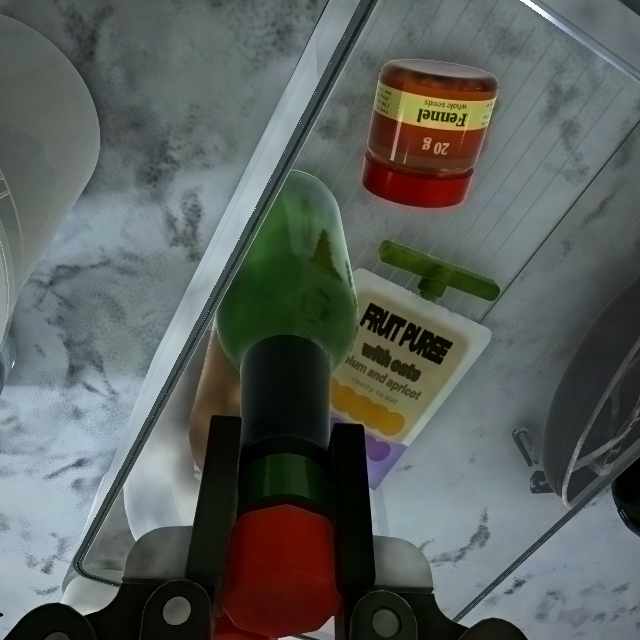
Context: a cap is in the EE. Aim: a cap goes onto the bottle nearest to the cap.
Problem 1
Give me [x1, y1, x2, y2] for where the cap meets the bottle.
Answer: [180, 460, 360, 640]
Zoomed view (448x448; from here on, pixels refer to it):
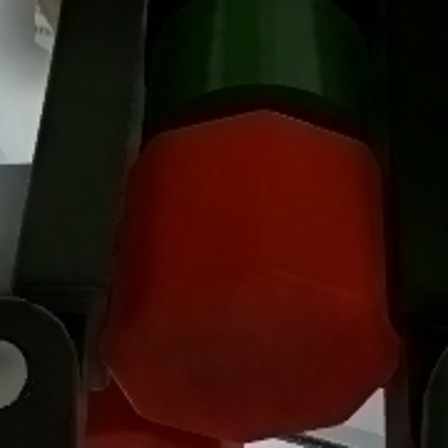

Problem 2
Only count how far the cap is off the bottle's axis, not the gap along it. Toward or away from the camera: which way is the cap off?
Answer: Away from the camera

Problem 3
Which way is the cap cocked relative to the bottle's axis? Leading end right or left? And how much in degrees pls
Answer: 0°
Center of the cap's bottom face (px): (253, 204)
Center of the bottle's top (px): (259, 164)
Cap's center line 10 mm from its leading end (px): (251, 311)
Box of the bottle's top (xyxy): [143, 83, 373, 238]
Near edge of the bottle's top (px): (260, 83)
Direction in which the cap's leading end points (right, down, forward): [-0.03, -0.54, 0.84]
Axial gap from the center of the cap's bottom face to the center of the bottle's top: 2.9 mm
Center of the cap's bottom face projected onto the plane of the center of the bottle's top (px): (254, 177)
